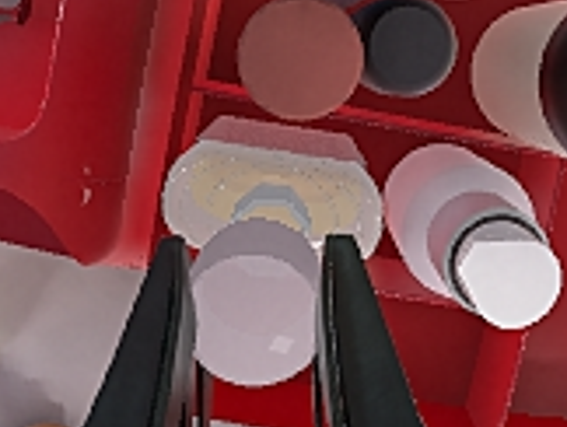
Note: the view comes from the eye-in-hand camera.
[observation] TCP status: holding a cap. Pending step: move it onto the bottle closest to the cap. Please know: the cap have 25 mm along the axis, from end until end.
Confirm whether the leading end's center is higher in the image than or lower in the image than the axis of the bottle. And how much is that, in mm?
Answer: Lower, 0.4 mm
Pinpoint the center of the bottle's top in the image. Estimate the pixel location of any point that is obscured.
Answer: [269, 238]
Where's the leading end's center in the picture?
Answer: [258, 281]
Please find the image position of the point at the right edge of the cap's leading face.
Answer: [323, 281]
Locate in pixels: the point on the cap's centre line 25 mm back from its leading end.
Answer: [251, 325]
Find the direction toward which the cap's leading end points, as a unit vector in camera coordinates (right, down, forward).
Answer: [-0.02, 0.00, 1.00]
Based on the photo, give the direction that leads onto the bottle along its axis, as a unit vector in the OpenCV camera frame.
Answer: [-0.02, -0.02, 1.00]
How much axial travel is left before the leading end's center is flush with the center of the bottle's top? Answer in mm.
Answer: Hard to tell when looking along the axis: roughly 17 to 35 mm. A side view would help.
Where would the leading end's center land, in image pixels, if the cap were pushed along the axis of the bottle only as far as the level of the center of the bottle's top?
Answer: [264, 240]
